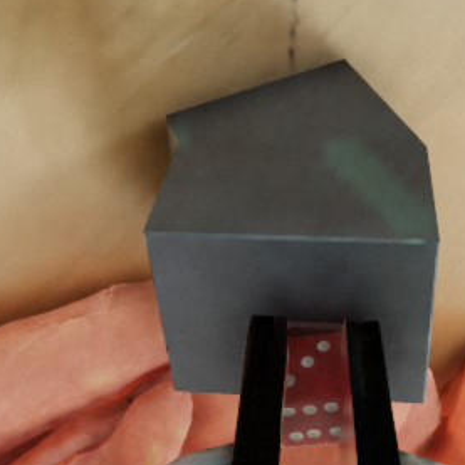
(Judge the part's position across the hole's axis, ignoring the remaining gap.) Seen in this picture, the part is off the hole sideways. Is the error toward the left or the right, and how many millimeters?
Toward the right, 2.6 mm

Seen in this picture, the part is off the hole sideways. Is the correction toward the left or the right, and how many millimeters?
Toward the left, 2.6 mm

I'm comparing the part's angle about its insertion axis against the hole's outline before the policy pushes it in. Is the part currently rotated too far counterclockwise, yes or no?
Yes.

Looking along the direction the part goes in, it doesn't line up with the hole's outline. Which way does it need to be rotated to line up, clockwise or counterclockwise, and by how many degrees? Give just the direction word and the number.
clockwise 7

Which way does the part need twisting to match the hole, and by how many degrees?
Clockwise, 7°

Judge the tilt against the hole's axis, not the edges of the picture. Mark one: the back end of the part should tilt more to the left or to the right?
left
